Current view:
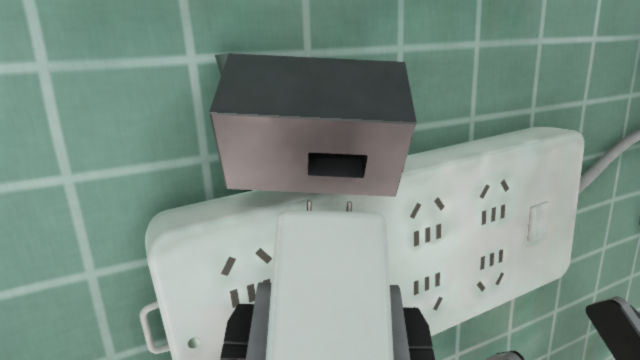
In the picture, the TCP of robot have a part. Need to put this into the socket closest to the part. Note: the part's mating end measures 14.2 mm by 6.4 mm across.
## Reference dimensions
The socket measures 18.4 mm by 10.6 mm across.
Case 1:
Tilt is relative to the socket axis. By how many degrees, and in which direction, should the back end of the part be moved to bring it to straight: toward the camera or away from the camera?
15°, toward the camera

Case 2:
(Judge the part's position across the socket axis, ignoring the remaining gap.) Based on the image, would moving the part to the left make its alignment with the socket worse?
Yes

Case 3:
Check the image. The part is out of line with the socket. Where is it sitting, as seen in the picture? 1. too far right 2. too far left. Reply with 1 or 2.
2

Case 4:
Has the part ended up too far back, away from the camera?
Yes

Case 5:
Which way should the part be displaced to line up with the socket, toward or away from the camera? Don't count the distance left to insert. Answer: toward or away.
toward
